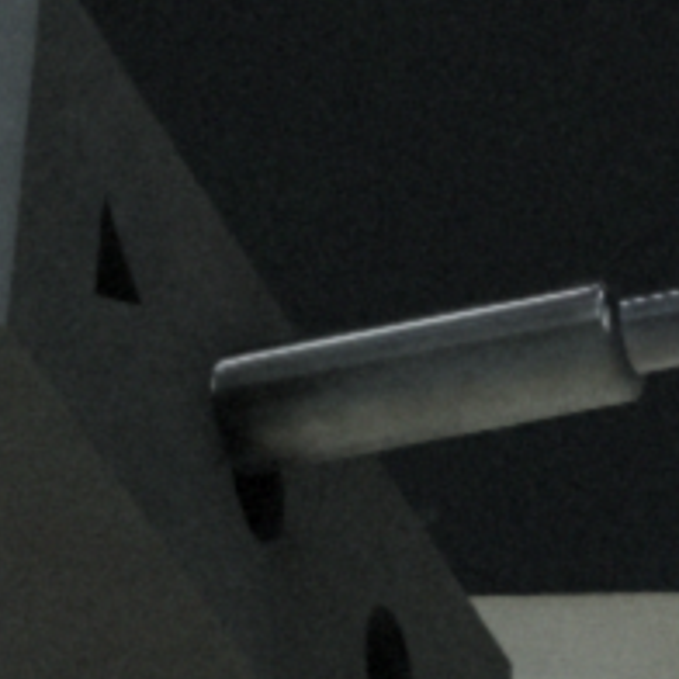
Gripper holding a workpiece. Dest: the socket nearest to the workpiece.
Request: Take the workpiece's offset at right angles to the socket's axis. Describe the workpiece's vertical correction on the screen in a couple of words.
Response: Move it down
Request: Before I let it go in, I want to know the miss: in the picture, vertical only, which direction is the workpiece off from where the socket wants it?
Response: Up
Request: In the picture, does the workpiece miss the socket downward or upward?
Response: It misses upward in the picture.
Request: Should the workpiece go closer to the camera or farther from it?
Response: Farther
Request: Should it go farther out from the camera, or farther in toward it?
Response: Farther out from the camera, 4 mm.
